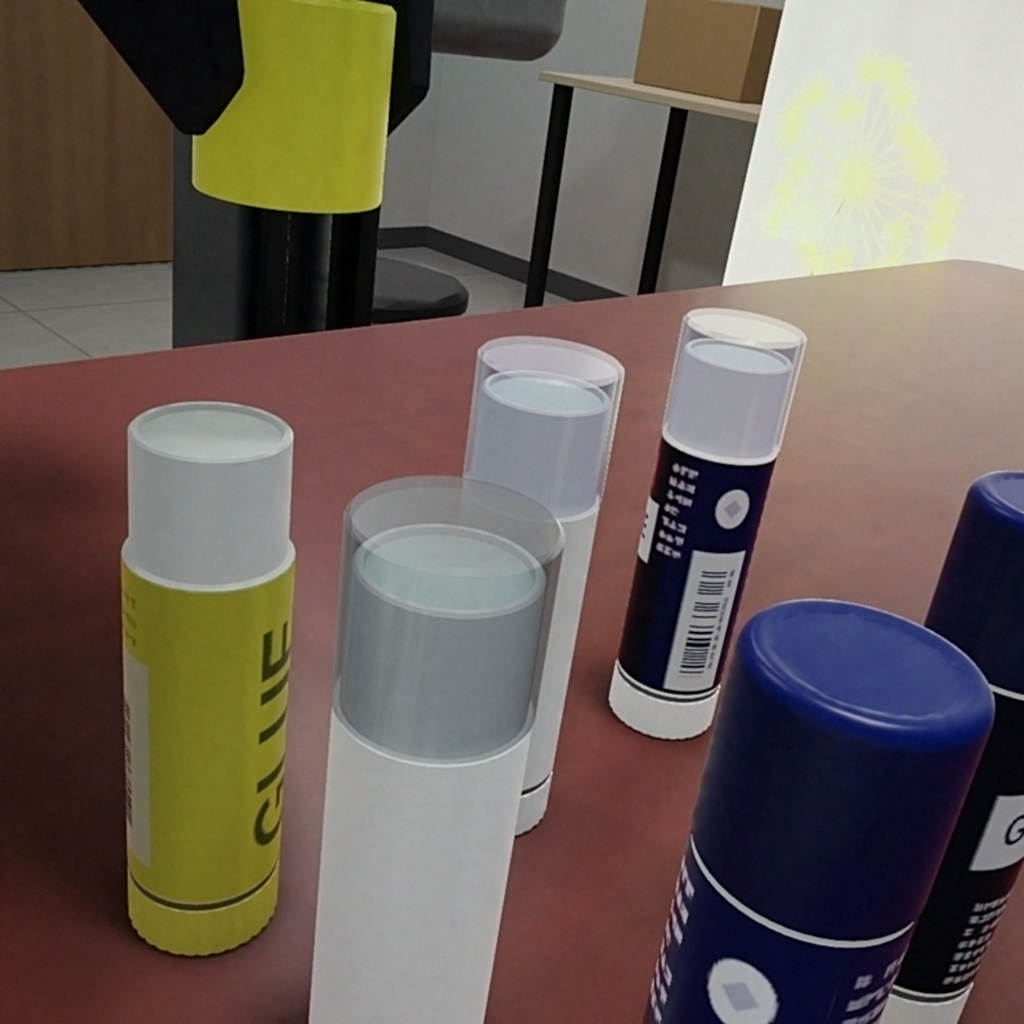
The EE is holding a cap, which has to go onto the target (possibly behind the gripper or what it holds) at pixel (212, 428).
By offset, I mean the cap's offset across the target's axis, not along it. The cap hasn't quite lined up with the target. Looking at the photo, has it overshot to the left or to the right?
It has overshot to the right.

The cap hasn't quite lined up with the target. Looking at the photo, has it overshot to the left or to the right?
It has overshot to the right.

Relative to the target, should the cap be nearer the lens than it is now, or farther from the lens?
Nearer

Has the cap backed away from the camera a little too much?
Yes

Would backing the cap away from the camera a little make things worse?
Yes
